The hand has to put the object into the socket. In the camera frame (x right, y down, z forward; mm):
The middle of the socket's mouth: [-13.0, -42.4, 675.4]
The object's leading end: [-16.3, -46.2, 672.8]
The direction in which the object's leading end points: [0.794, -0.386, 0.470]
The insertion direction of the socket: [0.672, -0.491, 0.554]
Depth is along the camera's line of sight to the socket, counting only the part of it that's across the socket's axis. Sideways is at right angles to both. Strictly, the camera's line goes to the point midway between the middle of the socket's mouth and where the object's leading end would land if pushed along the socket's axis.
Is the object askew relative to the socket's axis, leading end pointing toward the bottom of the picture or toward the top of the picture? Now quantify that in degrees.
down, 9°
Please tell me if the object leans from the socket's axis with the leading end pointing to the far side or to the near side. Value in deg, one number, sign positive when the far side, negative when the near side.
-6
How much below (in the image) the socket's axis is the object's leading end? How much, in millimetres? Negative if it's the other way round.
-5.2
